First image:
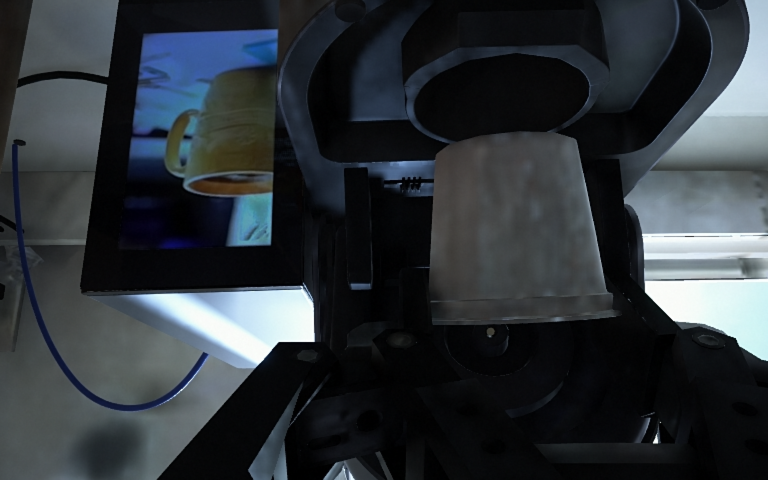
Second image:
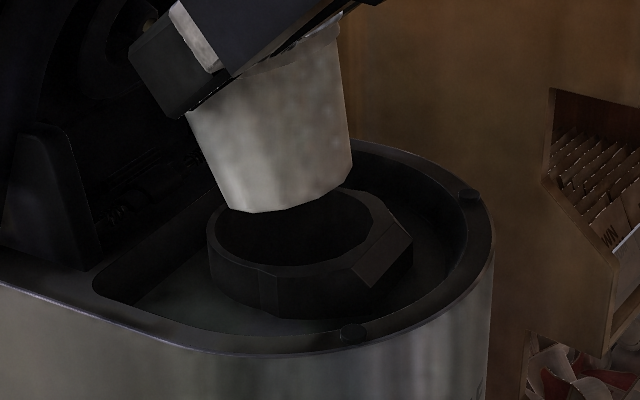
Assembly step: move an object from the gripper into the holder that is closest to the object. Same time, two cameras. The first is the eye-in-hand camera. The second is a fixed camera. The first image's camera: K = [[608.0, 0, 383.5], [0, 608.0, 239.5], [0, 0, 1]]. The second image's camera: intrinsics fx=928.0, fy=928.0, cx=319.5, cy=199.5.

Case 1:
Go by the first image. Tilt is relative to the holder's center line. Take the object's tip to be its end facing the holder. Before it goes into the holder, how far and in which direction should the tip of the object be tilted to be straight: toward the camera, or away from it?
13° away from the camera

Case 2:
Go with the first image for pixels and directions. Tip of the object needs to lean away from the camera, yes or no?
Yes

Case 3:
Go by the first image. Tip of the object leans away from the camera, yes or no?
No

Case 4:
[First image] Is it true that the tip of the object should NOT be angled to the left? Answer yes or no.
no

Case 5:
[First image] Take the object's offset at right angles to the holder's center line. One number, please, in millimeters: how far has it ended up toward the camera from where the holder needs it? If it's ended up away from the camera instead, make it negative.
-0.9 mm

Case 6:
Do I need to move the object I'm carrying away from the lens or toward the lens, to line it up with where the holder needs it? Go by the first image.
I need to move it toward the lens.

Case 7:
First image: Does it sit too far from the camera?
Yes.
